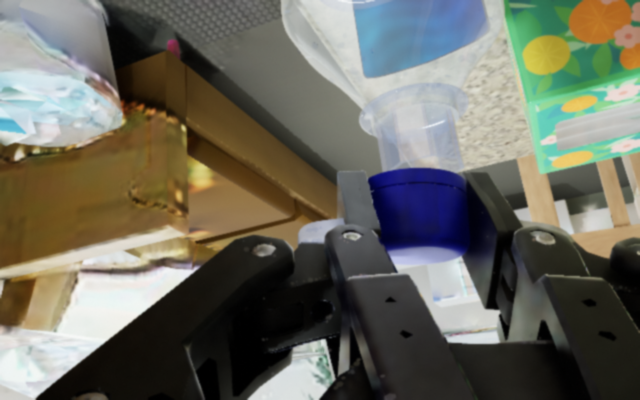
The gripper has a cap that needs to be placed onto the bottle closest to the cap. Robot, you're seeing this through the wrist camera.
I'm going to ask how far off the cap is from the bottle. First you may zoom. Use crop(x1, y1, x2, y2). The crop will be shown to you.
crop(330, 120, 540, 330)
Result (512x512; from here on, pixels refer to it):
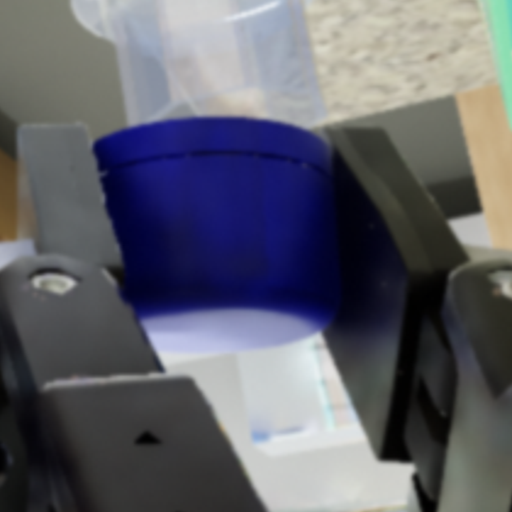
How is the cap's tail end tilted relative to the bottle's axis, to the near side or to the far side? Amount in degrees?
Far side, 1 deg
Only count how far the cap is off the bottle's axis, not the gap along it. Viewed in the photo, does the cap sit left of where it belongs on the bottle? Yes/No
Yes
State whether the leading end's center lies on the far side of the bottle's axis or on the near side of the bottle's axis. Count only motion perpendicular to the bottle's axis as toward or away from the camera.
Near side
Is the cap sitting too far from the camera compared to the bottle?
No
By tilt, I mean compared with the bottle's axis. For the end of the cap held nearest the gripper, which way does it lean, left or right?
left
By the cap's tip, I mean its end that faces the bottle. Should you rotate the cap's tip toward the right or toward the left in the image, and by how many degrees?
Toward the left, 7°
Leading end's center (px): [202, 159]
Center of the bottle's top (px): [229, 125]
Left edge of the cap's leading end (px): [77, 167]
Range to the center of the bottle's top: 17.3 cm
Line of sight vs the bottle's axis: 69 deg
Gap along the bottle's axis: 4.6 mm
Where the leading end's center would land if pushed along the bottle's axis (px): [195, 123]
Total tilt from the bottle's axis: 7 deg
